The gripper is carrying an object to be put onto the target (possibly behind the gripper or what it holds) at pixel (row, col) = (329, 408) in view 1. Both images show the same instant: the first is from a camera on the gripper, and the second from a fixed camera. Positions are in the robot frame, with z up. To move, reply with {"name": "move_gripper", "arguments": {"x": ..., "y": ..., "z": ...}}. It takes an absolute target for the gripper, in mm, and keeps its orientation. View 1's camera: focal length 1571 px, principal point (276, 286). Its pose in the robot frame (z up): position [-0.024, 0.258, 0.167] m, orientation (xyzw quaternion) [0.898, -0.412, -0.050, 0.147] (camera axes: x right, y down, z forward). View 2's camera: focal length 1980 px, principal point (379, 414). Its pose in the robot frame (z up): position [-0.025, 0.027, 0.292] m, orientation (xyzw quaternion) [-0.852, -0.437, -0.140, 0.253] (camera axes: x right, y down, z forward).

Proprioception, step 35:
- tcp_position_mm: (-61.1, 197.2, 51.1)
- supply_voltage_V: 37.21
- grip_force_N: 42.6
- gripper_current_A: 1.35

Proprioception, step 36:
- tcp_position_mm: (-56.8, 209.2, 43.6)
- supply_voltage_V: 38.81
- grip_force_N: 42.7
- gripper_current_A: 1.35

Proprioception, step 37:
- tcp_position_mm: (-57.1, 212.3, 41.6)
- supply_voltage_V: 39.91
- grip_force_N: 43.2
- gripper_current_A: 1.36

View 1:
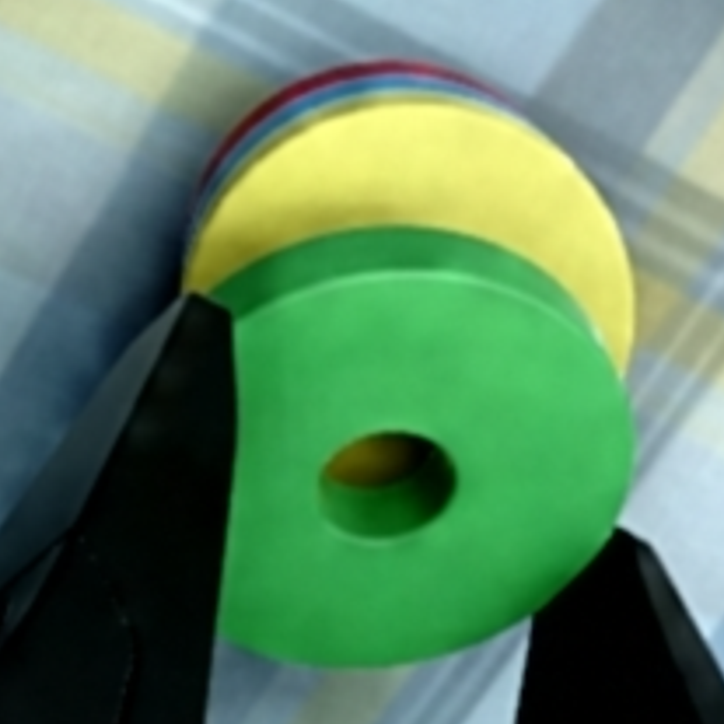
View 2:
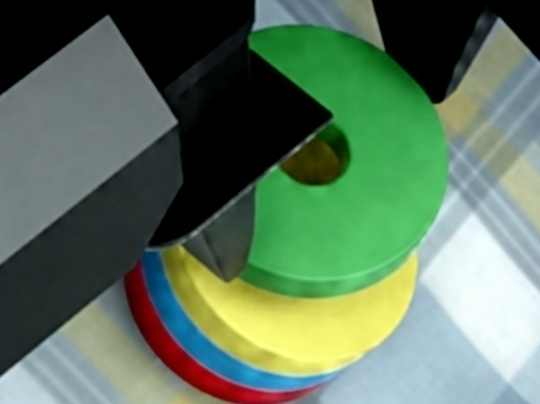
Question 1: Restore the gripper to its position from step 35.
{"name": "move_gripper", "arguments": {"x": -61.1, "y": 197.2, "z": 51.1}}
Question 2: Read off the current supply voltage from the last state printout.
39.91 V
